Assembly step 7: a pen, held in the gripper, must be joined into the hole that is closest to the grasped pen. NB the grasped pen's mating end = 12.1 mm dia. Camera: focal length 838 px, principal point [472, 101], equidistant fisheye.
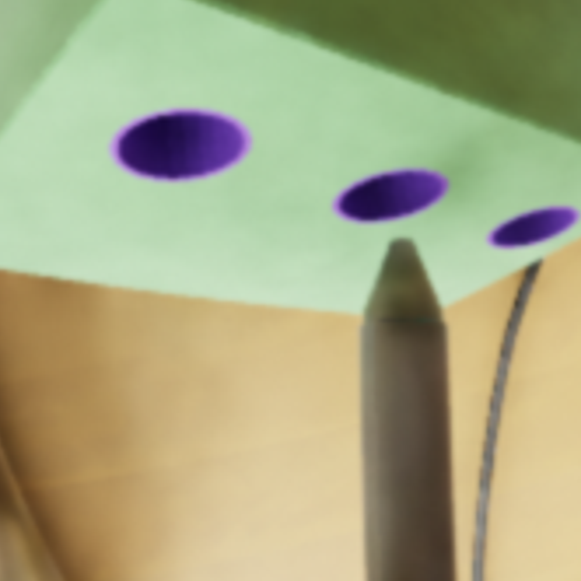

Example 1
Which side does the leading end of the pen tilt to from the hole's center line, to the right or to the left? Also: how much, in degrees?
Right, 12 degrees
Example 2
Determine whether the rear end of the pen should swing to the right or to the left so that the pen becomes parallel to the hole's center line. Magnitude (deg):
Right, 12 degrees
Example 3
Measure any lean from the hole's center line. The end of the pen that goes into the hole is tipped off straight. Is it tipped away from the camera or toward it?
toward
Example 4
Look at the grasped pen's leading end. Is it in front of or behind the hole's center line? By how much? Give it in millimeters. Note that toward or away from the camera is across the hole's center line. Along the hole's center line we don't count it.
In front, 0.3 mm
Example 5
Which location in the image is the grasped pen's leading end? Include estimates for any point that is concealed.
[401, 237]
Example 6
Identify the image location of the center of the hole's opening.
[391, 197]
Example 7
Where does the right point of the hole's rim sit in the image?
[443, 185]
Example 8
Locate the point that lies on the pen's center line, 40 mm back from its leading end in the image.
[409, 528]
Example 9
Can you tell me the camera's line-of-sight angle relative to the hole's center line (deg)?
66 degrees
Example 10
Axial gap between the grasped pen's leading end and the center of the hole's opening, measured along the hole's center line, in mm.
6.5 mm
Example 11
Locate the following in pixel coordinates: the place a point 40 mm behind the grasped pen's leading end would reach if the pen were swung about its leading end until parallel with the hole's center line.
[472, 522]
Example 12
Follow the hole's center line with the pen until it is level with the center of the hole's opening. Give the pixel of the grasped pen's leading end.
[392, 196]
